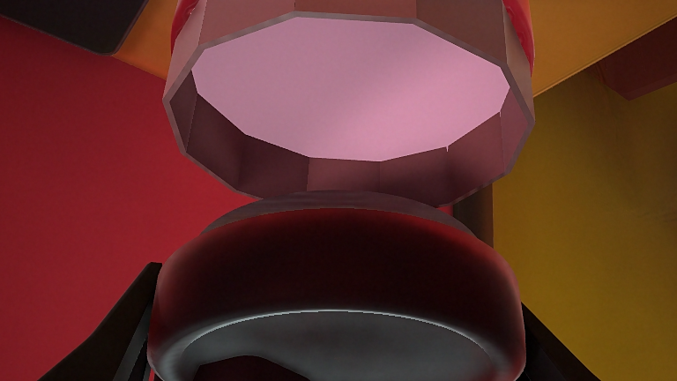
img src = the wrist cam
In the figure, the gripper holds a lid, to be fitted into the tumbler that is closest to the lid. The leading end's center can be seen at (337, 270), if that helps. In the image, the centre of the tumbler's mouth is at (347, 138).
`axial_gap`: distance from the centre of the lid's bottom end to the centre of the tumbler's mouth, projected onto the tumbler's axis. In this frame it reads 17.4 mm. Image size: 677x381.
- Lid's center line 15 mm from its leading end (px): (336, 328)
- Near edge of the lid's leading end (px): (341, 189)
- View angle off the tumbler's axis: 57 deg
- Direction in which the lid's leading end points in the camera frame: [0.02, -0.83, 0.56]
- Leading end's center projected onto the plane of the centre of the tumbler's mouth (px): (341, 207)

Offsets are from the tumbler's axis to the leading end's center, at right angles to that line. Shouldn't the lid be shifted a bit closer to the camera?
Yes

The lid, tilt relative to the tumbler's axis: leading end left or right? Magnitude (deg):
1 deg left

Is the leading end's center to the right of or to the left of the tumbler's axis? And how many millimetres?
0.6 mm left

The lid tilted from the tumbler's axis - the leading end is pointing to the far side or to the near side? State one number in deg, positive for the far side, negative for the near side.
5

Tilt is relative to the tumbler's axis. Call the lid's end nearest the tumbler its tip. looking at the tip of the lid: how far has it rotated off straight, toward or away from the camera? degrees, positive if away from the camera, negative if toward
+5°
